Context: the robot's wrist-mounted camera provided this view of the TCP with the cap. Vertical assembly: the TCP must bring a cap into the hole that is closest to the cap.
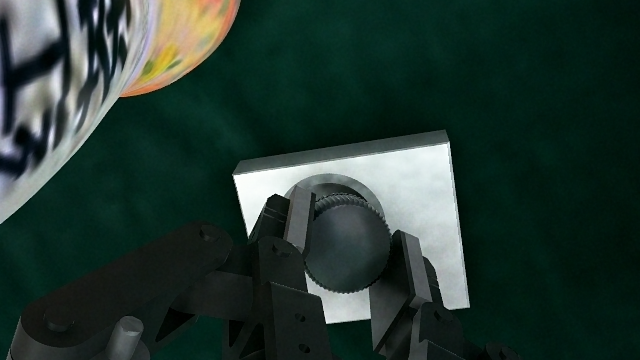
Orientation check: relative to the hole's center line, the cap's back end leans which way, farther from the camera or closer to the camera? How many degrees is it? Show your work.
Leading end at [338, 237]
10 mm back along its center line: [343, 243]
If it were straight, that would be at [336, 251]
The difference has a component of 8.2 px closer to the camera
At about 2.86 px/mm, that's 8.2 / 2.86 = 2.9 mm
Its back end leans asin(2.9 / 10) = 17° that way, so its leading end points farther from the camera
Answer: 17 degrees closer

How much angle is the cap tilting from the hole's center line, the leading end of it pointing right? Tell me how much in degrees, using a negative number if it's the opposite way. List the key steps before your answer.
Leading end at [338, 237]
10 mm back along its center line: [343, 243]
If it were straight, that would be at [336, 251]
The difference has a component of 5.4 px right
At about 3.2 px/mm, that's 5.4 / 3.2 = 1.7 mm
Its back end leans asin(1.7 / 10) = 10° that way, so its leading end points left
Answer: -10

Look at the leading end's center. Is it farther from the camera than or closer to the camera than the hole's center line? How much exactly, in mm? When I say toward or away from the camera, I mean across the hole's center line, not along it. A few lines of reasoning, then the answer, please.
Leading end at [338, 237], hole at [330, 225]
Gap along the axis ≈ 9.7 mm
Pushed straight in, it lands at [340, 225]
Its miss has a component of 1.1 px closer to the camera
Scale that way ≈ 2.66 px/mm
Offset = 1.1 / 2.66 = 0.4 mm
Answer: 0.4 mm closer
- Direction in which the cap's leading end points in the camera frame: [-0.12, -0.10, 0.99]
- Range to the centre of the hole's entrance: 22.6 cm
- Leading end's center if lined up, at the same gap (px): [328, 237]
